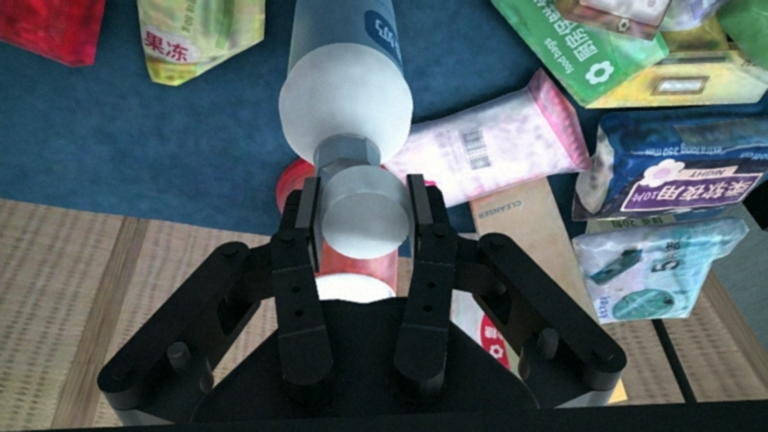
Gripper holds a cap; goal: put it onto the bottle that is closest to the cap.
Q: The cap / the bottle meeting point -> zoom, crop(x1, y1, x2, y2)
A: crop(250, 110, 410, 270)
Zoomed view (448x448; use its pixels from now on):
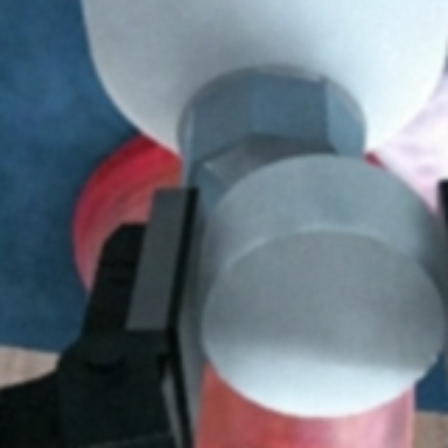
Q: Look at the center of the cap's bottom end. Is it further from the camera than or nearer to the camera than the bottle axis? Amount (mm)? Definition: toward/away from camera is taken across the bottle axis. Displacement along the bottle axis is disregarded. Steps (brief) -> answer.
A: Leading end at (321, 256), bottle at (273, 200)
Gap along the axis ≈ 16.0 mm
Pushed straight on, it lands at (317, 180)
Its miss has a component of 18.8 px nearer to the camera
Scale that way ≈ 4.38 px/mm
Offset = 18.8 / 4.38 = 4.3 mm
Answer: Nearer, 4.3 mm
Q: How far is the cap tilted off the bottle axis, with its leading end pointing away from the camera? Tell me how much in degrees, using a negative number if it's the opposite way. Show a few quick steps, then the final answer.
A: If it were straight, the cap would be seen about 49° from end-on
It's seen about 37° from end-on
Its back end leans 49 - 37 = 12° nearer to the camera, so its leading end points further from the camera
Answer: 12
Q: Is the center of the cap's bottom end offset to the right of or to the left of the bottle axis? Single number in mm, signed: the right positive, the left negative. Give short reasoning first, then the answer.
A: Leading end at (321, 256), bottle at (273, 200)
Gap along the axis ≈ 16.0 mm
Pushed straight on, it lands at (317, 180)
Its miss has a component of 44.3 px to the right
Scale that way ≈ 6.28 px/mm
Offset = 44.3 / 6.28 = 7.1 mm
Answer: 7.1
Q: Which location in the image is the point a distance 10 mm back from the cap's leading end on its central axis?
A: (322, 297)
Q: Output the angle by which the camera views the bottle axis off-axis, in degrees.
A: 46 degrees
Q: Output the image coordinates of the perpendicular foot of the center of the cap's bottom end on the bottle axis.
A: (275, 276)
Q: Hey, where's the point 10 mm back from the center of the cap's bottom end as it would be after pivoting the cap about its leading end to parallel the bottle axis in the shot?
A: (323, 307)
